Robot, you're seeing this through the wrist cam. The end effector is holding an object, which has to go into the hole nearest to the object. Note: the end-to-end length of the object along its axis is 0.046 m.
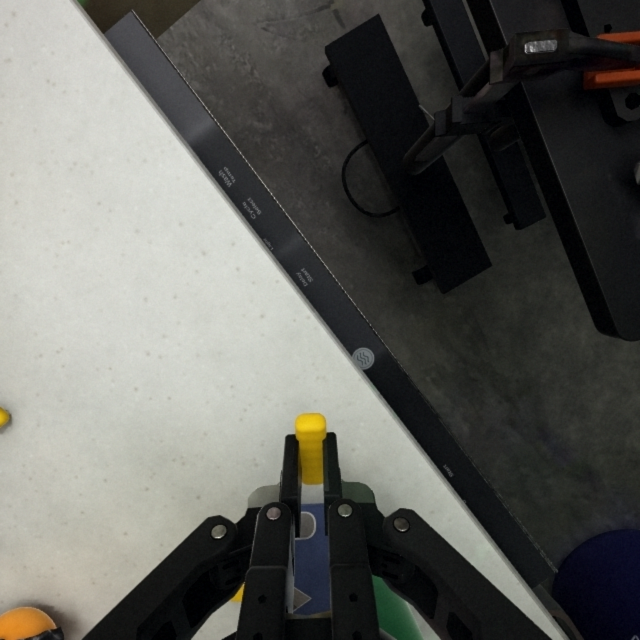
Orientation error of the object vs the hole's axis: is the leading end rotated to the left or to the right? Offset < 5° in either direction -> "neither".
neither
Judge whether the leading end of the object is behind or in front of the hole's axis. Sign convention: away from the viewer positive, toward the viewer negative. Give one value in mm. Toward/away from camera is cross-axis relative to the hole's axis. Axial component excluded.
5.8
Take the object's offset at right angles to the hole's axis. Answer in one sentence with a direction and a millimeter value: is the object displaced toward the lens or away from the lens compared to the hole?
It is displaced 5.8 mm away from the lens.
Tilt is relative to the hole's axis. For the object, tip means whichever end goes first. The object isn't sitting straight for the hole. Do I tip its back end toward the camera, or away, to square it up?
Toward
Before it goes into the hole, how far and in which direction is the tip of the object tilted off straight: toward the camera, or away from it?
2° toward the camera
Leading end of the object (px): (313, 478)
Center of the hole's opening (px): (298, 525)
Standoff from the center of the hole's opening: 34.8 mm
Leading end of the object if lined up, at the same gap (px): (294, 492)
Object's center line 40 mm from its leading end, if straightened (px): (311, 429)
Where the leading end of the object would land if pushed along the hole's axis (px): (315, 512)
